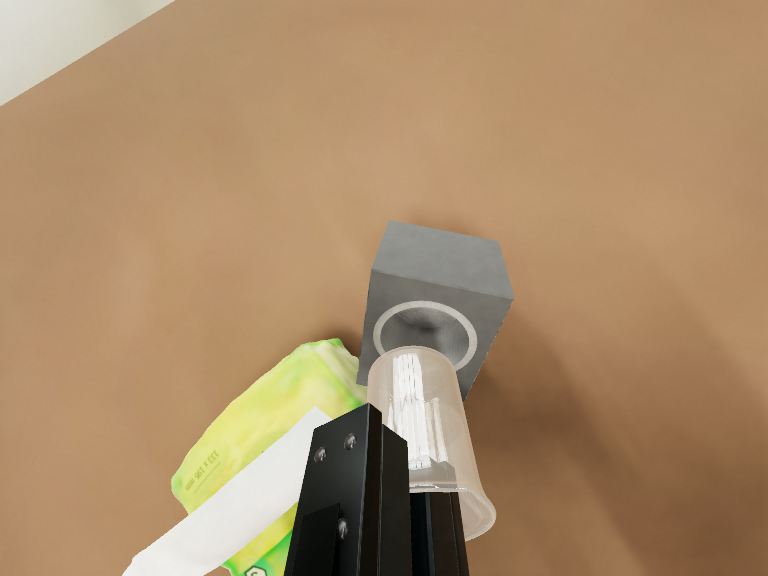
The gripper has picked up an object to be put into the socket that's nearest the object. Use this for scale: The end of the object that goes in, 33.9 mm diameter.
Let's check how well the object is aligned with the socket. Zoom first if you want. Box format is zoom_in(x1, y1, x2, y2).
zoom_in(240, 246, 570, 576)
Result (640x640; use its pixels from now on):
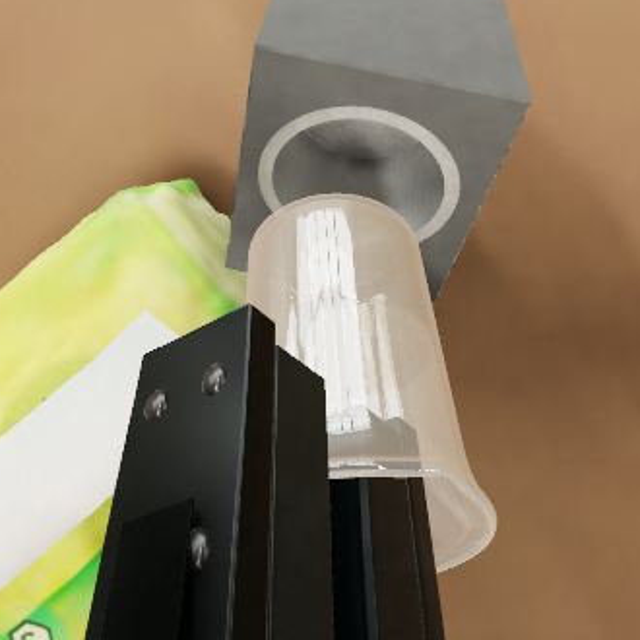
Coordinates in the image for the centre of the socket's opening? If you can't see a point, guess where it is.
x=356, y=186
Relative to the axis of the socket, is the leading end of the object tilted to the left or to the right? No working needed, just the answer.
Left
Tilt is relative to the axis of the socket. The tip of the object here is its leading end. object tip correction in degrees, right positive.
9
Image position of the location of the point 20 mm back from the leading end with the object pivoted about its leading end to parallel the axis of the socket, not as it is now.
x=322, y=332
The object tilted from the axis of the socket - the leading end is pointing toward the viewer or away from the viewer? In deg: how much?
0°
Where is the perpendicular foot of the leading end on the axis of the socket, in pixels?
x=351, y=244
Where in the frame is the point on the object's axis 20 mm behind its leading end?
x=339, y=333
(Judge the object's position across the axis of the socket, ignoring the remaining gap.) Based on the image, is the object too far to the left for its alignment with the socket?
Yes
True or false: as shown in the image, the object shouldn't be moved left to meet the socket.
True
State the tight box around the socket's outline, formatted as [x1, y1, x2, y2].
[272, 118, 444, 243]
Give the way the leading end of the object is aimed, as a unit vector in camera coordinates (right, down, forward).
[0.01, -0.57, 0.82]
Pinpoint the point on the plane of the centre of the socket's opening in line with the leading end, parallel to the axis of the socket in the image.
x=339, y=186
